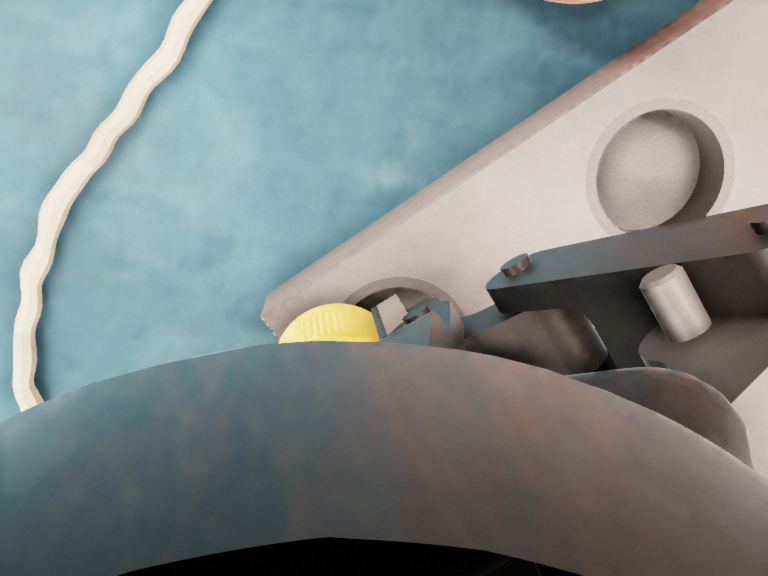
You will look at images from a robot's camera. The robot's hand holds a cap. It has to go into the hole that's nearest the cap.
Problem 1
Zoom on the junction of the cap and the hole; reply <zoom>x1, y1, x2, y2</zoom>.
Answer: <zoom>100, 160, 480, 540</zoom>
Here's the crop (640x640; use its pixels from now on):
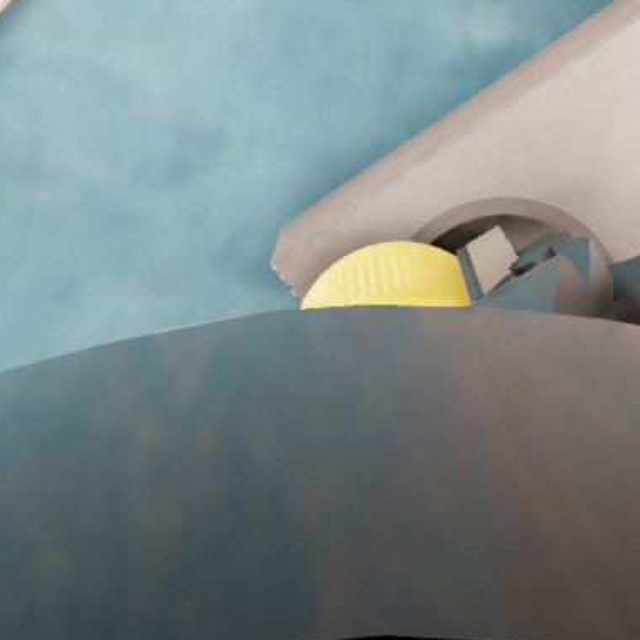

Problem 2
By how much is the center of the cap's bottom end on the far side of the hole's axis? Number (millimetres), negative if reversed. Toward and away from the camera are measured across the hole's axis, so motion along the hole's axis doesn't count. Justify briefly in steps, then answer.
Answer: Leading end at (399, 341), hole at (502, 315)
Gap along the axis ≈ 4.4 mm
Pushed straight in, it lands at (399, 330)
Its miss has a component of 3.6 px farther from the camera
Scale that way ≈ 6.57 px/mm
Offset = 3.6 / 6.57 = 0.5 mm
Answer: 0.5

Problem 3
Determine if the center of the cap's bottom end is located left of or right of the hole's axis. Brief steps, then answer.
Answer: Leading end at (399, 341), hole at (502, 315)
Gap along the axis ≈ 4.4 mm
Pushed straight in, it lands at (399, 330)
Its miss has a component of 104.5 px left
Scale that way ≈ 7.0 px/mm
Offset = 104.5 / 7.0 = 14.9 mm
Answer: left
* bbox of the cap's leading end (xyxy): [294, 241, 502, 437]
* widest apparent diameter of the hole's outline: 210 px
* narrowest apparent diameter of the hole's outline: 196 px
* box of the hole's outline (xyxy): [398, 215, 607, 411]
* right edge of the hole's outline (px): (607, 304)
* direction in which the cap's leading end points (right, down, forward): [-0.12, -0.26, 0.96]
